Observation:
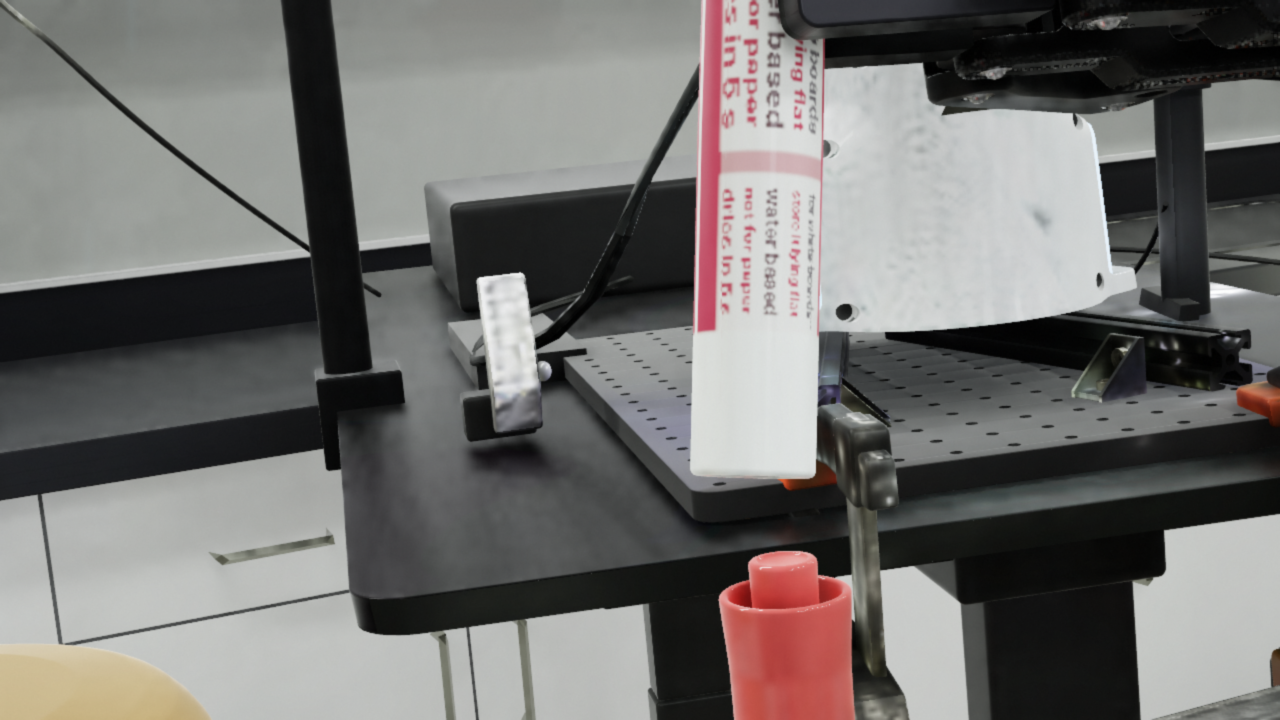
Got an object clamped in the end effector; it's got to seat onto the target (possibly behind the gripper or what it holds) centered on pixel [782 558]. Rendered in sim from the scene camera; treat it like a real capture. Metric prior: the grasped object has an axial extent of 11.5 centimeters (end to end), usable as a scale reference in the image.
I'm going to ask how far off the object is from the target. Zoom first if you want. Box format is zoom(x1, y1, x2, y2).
zoom(530, 180, 1050, 700)
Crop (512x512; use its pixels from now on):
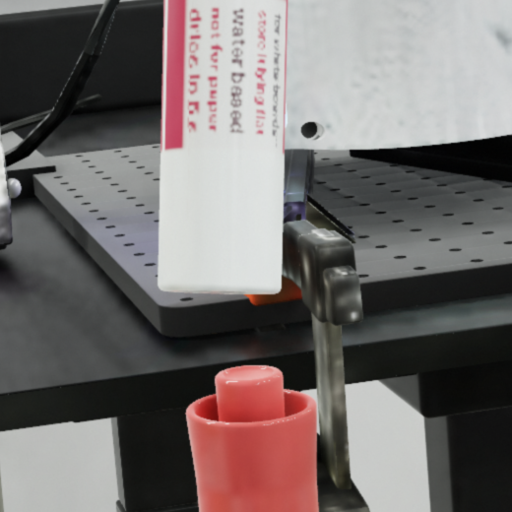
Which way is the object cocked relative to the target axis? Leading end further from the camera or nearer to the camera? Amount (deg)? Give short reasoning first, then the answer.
If it were straight, the object would be seen about 78° from end-on
It's seen about 91° from end-on
Its tail end leans 91 - 78 = 13° further from the camera, so its leading end points nearer to the camera
So: nearer, 13°
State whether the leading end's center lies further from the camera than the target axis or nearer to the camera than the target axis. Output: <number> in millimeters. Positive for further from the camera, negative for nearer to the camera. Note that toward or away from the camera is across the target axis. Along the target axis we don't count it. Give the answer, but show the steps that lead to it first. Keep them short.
Leading end at [219, 292], target at [248, 372]
Gap along the axis ≈ 13.7 mm
Pushed straight on, it lands at [226, 389]
Its miss has a component of 14.7 px nearer to the camera
Scale that way ≈ 1.89 px/mm
Offset = 14.7 / 1.89 = 7.8 mm
So: -7.8
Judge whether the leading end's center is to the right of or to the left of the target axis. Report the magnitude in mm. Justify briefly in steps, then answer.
Leading end at [219, 292], target at [248, 372]
Gap along the axis ≈ 13.7 mm
Pushed straight on, it lands at [226, 389]
Its miss has a component of 23.0 px to the left
Scale that way ≈ 7.14 px/mm
Offset = 23.0 / 7.14 = 3.2 mm
So: left, 3.2 mm
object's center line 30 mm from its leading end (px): [224, 75]
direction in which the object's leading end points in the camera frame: [-0.03, 1.00, -0.09]
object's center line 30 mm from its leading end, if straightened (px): [202, 75]
